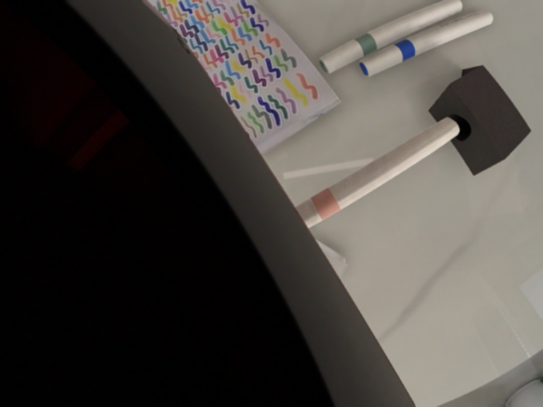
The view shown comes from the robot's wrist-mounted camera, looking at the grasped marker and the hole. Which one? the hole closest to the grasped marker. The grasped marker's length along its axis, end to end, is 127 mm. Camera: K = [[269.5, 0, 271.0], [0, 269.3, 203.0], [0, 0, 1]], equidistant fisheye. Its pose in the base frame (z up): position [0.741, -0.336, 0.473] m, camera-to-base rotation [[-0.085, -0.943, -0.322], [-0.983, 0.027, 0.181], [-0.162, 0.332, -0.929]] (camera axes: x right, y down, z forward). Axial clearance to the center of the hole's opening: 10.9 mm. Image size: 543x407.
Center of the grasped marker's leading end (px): (453, 126)
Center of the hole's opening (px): (459, 127)
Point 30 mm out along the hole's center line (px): (430, 148)
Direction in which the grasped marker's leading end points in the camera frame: [0.85, -0.50, -0.16]
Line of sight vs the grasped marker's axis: 58°
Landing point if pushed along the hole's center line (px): (463, 119)
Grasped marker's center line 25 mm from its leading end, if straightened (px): (427, 144)
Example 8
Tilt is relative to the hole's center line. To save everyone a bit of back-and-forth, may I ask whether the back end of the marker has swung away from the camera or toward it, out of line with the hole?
Away
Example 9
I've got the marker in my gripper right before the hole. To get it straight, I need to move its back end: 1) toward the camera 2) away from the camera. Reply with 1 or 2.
1
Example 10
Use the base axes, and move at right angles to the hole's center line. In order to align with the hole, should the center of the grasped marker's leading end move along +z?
No
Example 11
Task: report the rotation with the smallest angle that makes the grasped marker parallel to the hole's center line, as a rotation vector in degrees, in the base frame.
[9, 5, -2]
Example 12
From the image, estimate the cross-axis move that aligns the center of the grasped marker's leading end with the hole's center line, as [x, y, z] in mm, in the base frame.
[-5.6, -0.5, -5.5]
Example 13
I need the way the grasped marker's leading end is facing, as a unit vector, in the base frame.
[0.45, -0.88, -0.16]
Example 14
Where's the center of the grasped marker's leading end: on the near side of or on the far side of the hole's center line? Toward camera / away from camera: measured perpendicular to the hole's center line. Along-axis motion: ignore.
Near side
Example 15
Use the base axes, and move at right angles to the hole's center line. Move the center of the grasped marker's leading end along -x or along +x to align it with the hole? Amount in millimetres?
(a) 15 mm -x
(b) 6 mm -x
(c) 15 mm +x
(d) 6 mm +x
b
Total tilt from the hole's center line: 11°
